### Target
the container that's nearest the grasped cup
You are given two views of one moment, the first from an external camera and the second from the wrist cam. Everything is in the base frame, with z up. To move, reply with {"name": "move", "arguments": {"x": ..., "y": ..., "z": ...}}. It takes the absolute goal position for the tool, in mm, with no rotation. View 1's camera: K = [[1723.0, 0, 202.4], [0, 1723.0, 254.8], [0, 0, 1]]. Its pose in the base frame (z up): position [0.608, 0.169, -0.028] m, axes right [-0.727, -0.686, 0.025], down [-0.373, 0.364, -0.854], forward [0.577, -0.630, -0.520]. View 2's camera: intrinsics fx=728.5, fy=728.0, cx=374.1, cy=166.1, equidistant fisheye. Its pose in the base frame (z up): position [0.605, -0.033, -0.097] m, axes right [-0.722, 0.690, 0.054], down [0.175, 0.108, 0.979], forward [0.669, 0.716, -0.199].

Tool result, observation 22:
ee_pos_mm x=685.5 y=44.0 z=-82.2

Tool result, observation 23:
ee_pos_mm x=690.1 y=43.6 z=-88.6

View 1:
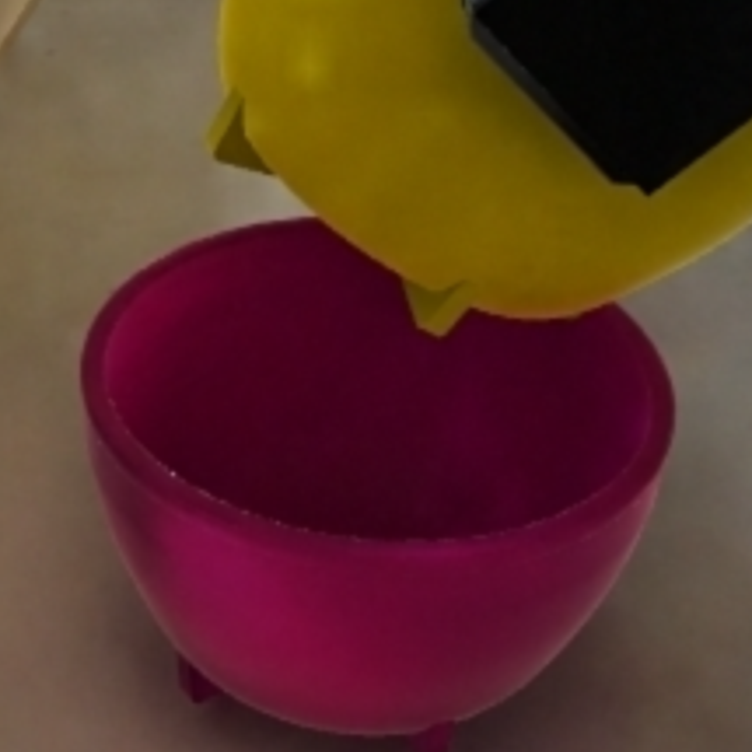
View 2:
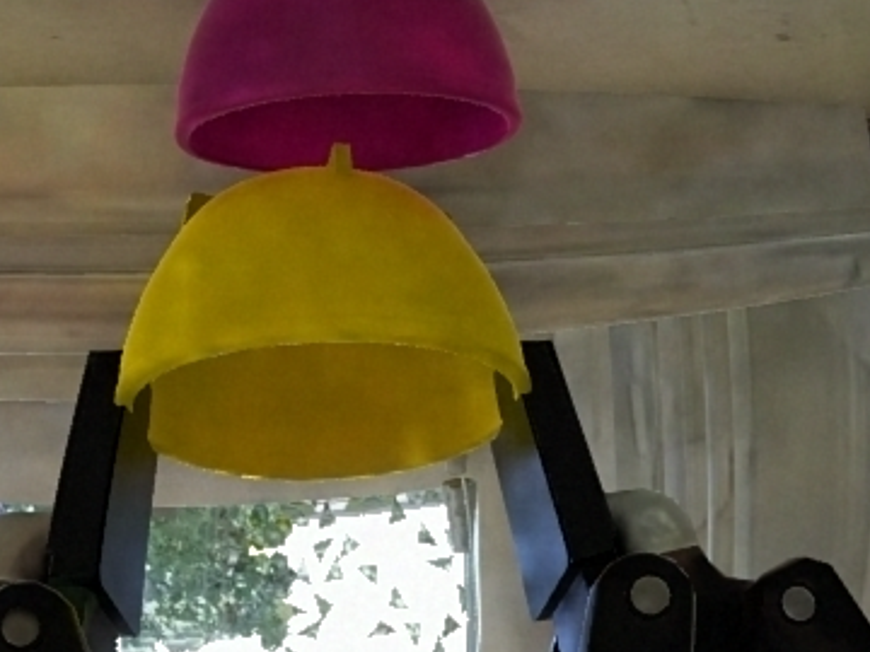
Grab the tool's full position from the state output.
x=690.1 y=43.6 z=-88.6
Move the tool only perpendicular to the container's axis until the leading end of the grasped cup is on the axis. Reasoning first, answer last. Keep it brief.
Now at x=690.1 y=43.6 z=-88.6
Move by x=-4.0 y=4.6 z=0.0
x: 690.1 - 4.0 = 686.1
y: 43.6 + 4.6 = 48.2
z: -88.6 + 0.0 = -88.6
So: {"name": "move", "arguments": {"x": 686.1, "y": 48.2, "z": -88.6}}
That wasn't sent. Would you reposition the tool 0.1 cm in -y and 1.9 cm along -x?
{"name": "move", "arguments": {"x": 671.1, "y": 42.6, "z": -88.6}}
